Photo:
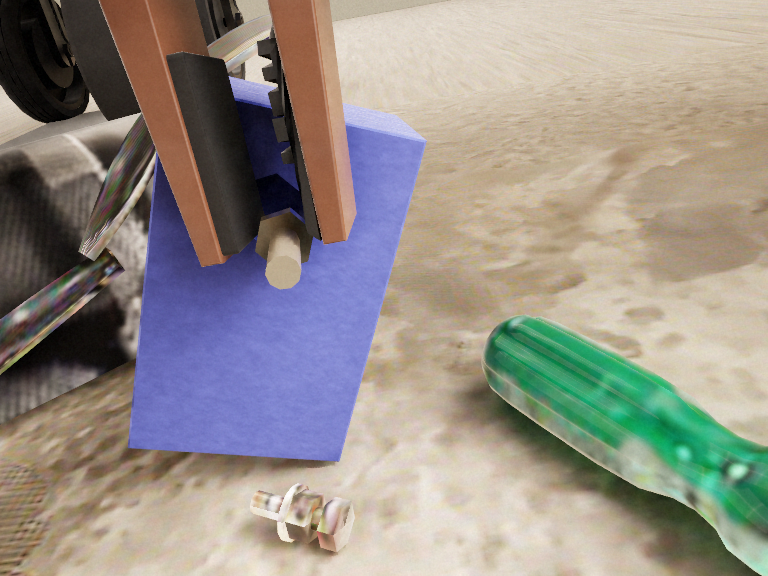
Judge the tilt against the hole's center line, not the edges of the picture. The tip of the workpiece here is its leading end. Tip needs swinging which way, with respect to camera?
Toward the camera.
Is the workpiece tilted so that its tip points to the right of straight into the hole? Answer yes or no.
yes
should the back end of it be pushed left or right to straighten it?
right
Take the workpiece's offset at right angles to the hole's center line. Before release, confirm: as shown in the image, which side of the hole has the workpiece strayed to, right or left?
Right
